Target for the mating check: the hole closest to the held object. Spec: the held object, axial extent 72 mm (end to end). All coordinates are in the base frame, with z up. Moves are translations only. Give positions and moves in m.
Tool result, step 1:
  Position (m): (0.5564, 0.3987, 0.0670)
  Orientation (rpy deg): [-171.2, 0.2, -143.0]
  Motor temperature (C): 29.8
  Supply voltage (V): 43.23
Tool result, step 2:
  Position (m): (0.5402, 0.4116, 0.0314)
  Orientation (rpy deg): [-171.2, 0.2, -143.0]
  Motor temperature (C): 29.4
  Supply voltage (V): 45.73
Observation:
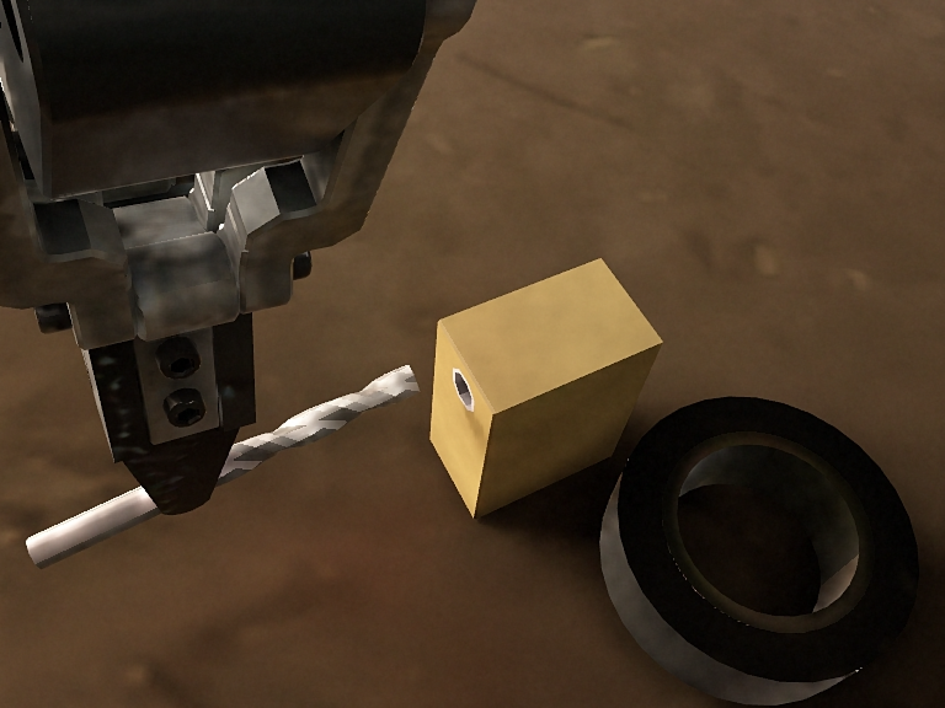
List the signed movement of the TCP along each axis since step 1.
(-0.0162, 0.0129, -0.0356)
